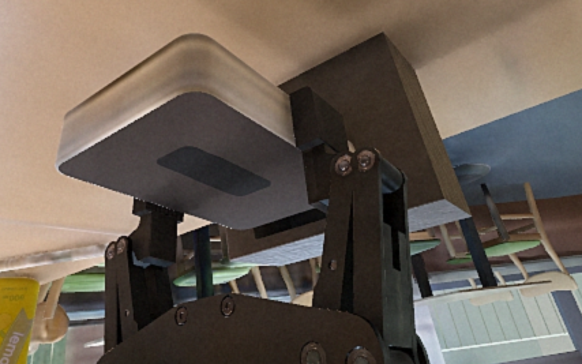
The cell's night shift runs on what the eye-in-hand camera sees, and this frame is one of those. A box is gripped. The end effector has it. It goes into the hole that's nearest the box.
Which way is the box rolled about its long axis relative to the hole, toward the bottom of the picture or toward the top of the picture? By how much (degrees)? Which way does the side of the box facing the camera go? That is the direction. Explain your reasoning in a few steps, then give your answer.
Across its leading end, its midline runs from x=294, y=173 to x=300, y=213
Matched to the hole, that would run from x=294, y=173 to x=300, y=213
So it's rolled about 0°
Final answer: 0°
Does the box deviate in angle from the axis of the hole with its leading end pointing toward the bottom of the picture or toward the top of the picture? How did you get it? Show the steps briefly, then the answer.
Leading end at x=296, y=192
50 mm back along its center line: x=213, y=151
If it were straight, that would be at x=214, y=163
The difference has a component of 11.0 px toward the top of the picture
At about 3.17 px/mm, that's 11.0 / 3.17 = 3.5 mm
Its back end leans asin(3.5 / 50) = 4° that way, so its leading end points toward the bottom of the picture
Final answer: down
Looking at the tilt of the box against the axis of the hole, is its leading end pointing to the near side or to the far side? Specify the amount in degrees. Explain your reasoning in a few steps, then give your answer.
Leading end at x=296, y=192
50 mm back along its center line: x=213, y=151
If it were straight, that would be at x=214, y=163
The difference has a component of 5.6 px to the far side
At about 2.23 px/mm, that's 5.6 / 2.23 = 2.5 mm
Its back end leans asin(2.5 / 50) = 3° that way, so its leading end points to the near side
Final answer: 3° to the near side
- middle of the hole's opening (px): x=310, y=197
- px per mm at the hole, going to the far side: 2.1
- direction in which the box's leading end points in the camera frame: [0.62, 0.38, 0.68]
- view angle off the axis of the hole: 31°
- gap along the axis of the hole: 11.0 mm
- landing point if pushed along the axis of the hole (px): x=310, y=197
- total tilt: 5°
